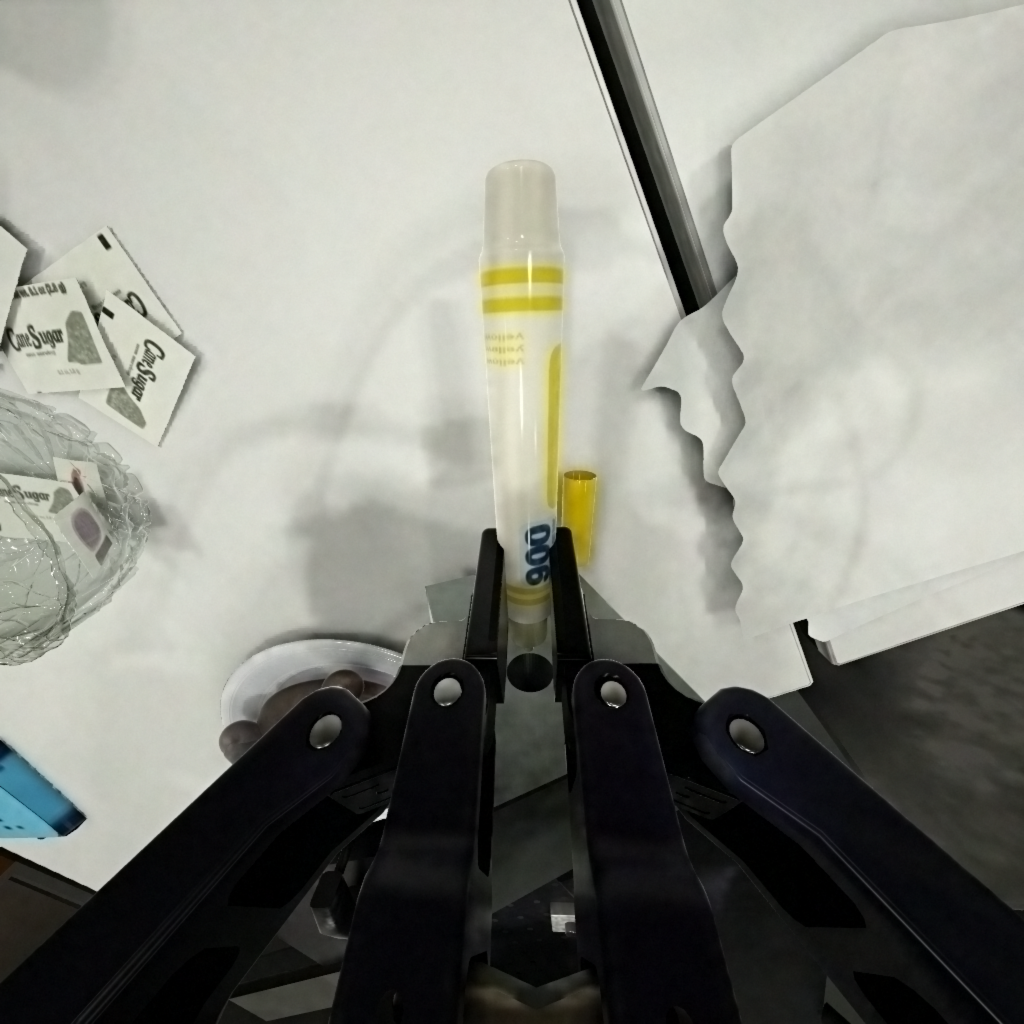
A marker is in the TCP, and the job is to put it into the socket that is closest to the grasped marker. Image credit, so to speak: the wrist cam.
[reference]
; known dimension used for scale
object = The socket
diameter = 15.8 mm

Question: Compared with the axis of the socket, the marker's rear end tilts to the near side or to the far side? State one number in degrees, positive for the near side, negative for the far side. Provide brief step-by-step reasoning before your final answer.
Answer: If it were straight, the marker would be seen about 44° from end-on
It's seen about 39° from end-on
Its rear end leans 44 - 39 = 5° to the near side, so its leading end points to the far side
Answer: 5
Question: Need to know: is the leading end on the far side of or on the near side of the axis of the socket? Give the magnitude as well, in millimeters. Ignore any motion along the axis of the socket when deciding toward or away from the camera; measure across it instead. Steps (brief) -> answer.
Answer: Leading end at [528, 649], socket at [530, 671]
Gap along the axis ≈ 12.1 mm
Pushed straight in, it lands at [529, 677]
Its miss has a component of 5.6 px to the near side
Scale that way ≈ 2.52 px/mm
Offset = 5.6 / 2.52 = 2.2 mm
Answer: 2.2 mm to the near side
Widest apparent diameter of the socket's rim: 47 px
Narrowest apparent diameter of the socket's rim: 39 px
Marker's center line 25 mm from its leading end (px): [527, 589]
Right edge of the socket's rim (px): [553, 671]
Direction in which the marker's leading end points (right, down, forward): [0.04, 0.88, 0.48]
